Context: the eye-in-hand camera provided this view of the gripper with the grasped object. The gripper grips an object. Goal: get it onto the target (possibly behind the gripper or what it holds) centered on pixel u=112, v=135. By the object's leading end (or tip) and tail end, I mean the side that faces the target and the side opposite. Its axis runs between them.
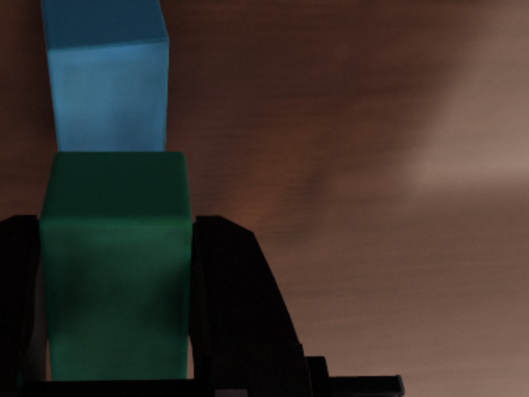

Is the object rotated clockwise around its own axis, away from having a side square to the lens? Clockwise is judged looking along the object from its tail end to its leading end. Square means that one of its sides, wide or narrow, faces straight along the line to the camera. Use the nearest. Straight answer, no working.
No
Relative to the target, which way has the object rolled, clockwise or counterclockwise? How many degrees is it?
Clockwise, 1°
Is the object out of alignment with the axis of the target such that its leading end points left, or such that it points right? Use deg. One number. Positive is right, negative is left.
7
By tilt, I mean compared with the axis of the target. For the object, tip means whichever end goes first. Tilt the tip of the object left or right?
Left
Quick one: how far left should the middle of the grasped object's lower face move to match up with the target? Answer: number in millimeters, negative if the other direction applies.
-3
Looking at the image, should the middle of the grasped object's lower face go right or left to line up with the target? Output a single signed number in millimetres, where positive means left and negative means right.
-3
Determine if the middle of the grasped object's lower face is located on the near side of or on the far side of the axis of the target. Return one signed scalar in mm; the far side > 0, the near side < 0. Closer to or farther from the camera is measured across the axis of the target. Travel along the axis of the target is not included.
7
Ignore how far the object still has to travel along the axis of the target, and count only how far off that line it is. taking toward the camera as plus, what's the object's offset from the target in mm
-7 mm
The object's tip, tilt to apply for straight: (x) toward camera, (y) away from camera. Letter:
x
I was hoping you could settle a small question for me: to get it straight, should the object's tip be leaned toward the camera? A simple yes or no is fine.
Yes
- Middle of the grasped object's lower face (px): (121, 263)
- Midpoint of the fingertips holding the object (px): (118, 239)
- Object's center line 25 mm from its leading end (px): (118, 332)
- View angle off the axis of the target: 47°
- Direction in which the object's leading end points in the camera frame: [-0.01, -0.51, 0.86]
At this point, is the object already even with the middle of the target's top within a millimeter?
No
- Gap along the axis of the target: 35 mm
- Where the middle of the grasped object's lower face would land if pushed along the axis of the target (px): (103, 155)
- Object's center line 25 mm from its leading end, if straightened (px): (137, 357)
